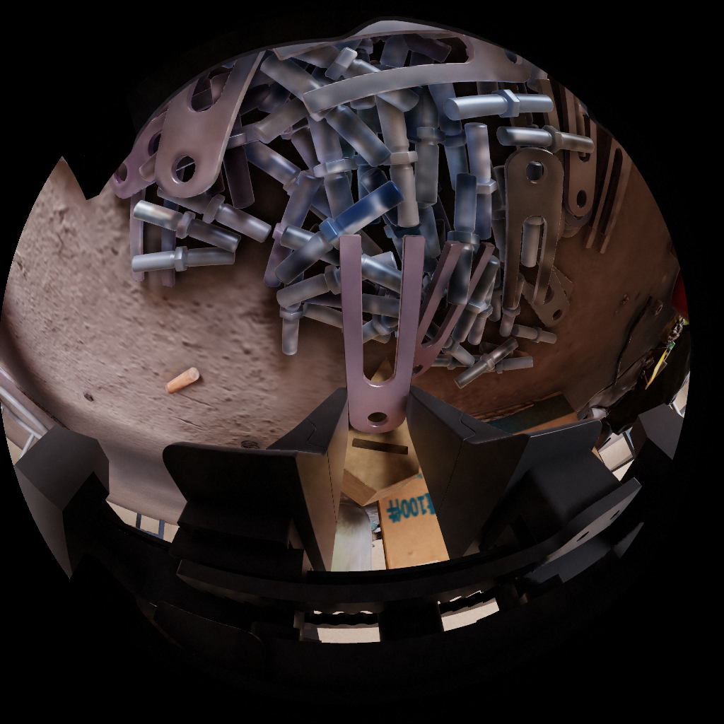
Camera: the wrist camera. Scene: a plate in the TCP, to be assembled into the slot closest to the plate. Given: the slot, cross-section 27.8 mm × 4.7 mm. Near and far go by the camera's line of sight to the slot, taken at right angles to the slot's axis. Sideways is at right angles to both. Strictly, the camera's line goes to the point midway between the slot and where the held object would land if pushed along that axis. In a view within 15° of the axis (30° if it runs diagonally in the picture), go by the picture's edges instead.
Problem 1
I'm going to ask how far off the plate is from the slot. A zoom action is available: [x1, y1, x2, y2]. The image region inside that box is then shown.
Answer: [260, 250, 540, 530]
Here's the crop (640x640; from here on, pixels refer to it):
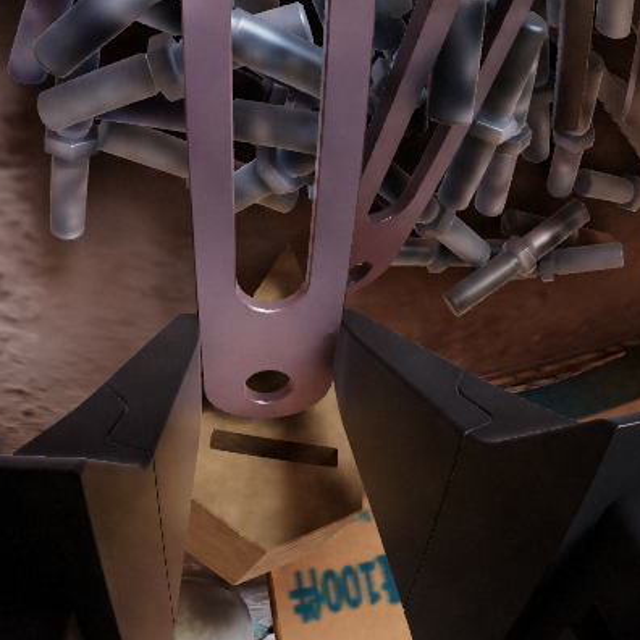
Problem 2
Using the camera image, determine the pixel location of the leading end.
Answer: (266, 413)
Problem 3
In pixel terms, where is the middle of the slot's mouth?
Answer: (275, 449)
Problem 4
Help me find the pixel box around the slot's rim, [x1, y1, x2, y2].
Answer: [209, 428, 337, 467]
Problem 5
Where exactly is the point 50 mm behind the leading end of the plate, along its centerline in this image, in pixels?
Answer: (274, 205)
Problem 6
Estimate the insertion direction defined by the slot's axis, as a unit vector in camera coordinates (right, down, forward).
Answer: [-0.17, 0.68, 0.72]
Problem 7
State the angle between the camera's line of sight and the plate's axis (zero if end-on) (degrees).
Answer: 40°
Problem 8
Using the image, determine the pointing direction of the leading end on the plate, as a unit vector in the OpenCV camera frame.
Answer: [0.01, 0.83, 0.56]
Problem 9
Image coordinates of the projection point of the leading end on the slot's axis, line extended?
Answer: (279, 442)
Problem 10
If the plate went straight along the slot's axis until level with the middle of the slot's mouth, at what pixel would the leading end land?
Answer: (262, 421)
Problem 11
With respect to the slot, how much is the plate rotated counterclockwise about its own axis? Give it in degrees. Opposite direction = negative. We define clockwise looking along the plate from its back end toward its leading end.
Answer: +7
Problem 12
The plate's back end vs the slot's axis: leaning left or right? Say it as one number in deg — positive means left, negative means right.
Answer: +15
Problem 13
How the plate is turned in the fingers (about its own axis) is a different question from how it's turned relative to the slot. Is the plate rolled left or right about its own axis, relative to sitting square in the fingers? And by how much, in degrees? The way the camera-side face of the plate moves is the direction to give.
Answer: left, 1°
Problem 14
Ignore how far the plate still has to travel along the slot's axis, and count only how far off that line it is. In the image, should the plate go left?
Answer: No
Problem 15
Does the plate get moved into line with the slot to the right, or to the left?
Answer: right
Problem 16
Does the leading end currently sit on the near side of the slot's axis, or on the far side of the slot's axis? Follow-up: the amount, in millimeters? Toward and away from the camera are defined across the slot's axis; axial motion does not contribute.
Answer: far side, 4.7 mm
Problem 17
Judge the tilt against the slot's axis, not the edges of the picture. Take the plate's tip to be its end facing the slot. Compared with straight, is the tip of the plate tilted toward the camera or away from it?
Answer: The tip is tilted 7° toward the camera.
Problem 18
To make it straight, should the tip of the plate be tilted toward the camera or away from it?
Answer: The tip should be tilted 7° away from the camera.
